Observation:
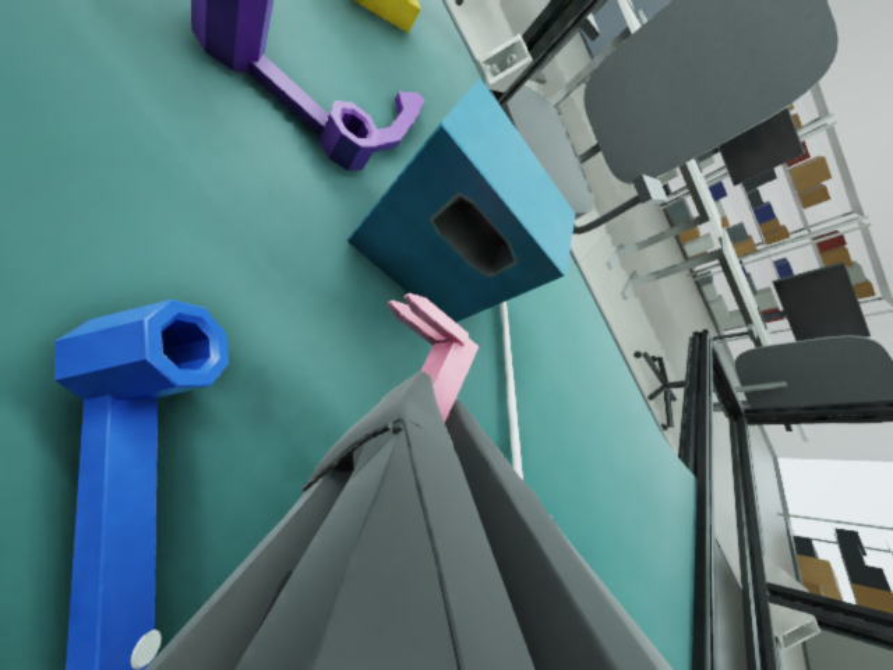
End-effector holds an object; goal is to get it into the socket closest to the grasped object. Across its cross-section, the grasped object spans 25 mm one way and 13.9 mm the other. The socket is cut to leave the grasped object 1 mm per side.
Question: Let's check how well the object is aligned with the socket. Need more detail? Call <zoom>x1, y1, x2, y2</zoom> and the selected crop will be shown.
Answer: <zoom>300, 160, 600, 460</zoom>
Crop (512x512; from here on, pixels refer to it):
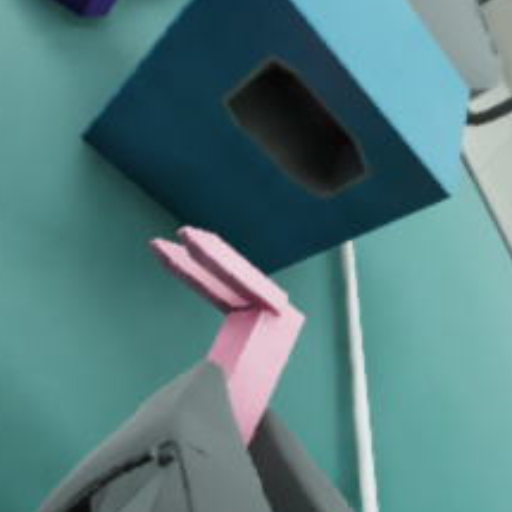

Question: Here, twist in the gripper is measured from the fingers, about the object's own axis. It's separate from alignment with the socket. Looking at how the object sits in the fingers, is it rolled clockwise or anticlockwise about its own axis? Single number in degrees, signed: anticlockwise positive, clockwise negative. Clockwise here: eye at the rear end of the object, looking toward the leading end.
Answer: -2

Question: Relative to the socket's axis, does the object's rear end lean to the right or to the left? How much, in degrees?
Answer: Left, 3°

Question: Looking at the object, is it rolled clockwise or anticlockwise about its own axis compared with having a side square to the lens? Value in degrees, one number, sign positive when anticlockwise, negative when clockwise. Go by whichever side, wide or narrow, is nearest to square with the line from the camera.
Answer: -26

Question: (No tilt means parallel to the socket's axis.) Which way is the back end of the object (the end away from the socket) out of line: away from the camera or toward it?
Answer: Away from the camera

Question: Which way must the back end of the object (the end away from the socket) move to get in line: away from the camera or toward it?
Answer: Toward it

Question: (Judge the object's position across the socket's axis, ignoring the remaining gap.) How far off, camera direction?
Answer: 2 mm too far from the camera.

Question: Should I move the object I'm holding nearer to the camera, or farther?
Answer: I should move it nearer.
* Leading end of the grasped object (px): (233, 275)
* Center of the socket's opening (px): (299, 136)
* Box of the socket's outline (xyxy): [230, 65, 365, 193]
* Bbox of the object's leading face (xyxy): [158, 218, 301, 319]
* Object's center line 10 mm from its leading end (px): (204, 330)
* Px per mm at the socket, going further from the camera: 4.3
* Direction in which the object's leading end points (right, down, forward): [0.42, -0.83, 0.38]
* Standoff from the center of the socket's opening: 34 mm
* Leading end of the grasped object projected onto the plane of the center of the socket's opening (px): (293, 143)
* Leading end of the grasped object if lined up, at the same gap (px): (239, 269)
